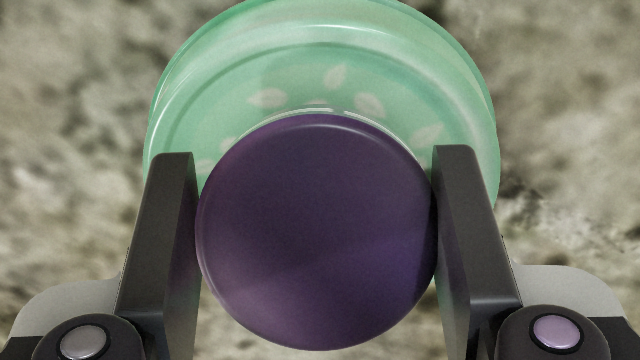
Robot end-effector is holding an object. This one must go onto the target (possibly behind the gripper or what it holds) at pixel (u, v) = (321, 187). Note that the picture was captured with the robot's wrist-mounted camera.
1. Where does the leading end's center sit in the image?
(318, 216)
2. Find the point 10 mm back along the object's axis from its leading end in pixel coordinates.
(317, 232)
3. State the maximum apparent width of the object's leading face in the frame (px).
226 px
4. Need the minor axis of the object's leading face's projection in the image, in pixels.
217 px
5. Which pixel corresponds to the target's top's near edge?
(323, 18)
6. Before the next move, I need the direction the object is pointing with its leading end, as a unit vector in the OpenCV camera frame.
[0.01, -0.22, 0.97]
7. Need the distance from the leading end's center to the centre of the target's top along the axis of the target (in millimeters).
12.6 mm
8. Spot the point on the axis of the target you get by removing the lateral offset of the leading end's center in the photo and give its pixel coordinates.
(320, 228)
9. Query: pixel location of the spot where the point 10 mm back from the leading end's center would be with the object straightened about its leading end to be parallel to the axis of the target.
(318, 253)
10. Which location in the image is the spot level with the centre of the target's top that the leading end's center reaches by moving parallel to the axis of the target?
(319, 175)
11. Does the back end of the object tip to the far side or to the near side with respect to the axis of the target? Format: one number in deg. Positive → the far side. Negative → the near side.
-22.2
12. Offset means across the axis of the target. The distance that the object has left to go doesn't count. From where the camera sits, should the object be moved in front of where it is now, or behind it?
behind
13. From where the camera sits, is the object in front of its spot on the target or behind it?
in front
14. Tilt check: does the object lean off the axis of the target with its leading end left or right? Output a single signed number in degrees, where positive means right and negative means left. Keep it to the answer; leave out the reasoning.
+0.6
